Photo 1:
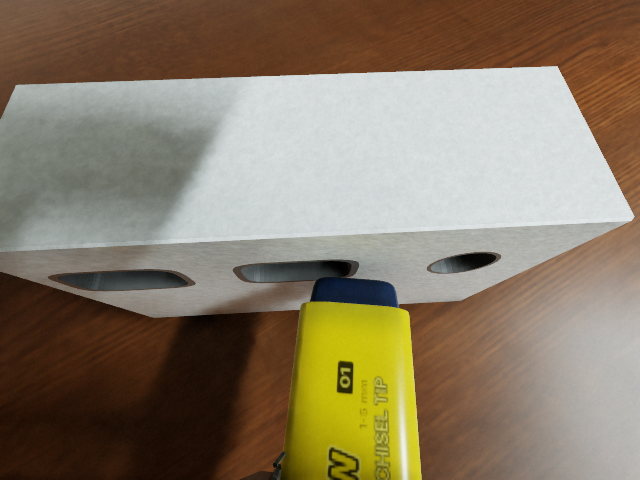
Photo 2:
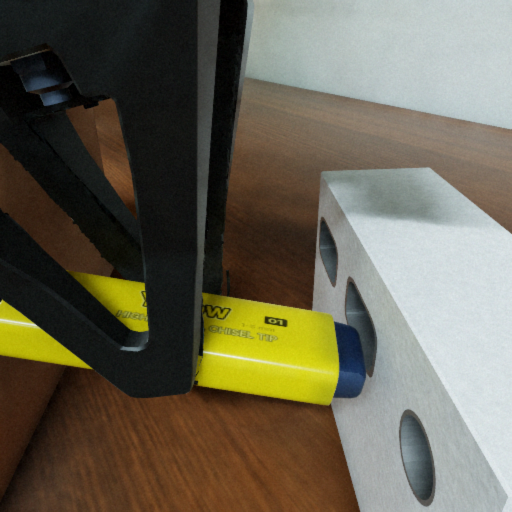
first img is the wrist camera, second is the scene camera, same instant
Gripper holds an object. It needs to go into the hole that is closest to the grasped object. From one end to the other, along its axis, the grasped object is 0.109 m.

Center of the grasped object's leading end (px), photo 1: [353, 284]
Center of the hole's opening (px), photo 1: [297, 272]
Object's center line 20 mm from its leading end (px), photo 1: [351, 374]
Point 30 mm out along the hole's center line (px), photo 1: [301, 415]
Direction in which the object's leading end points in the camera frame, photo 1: [0.08, -0.85, 0.52]
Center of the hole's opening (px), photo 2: [358, 323]
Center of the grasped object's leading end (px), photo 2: [359, 361]
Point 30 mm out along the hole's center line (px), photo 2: [245, 329]
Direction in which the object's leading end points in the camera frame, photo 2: [0.99, 0.16, 0.01]
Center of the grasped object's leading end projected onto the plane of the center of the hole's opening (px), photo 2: [373, 360]
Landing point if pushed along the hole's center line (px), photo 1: [352, 270]
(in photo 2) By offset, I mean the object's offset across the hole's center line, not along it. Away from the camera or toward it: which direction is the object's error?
Toward the camera.
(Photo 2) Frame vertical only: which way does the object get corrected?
Toward the top
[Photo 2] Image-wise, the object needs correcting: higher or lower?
Higher
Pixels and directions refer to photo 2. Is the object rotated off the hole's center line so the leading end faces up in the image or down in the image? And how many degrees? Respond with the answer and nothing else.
12 deg down
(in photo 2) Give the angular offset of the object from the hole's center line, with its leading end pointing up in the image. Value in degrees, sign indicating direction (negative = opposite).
-12
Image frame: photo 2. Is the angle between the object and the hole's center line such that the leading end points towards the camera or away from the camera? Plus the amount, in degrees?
0 deg
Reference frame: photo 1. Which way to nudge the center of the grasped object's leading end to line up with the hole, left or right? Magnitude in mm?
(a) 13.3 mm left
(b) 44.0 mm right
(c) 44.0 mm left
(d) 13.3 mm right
a
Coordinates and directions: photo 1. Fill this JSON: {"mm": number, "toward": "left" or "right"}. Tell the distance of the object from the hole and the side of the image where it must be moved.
{"mm": 13.3, "toward": "left"}
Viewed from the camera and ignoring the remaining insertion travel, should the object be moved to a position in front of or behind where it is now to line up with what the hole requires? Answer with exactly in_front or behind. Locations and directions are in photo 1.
in_front
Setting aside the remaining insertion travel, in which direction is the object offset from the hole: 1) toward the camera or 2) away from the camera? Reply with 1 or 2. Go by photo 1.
2
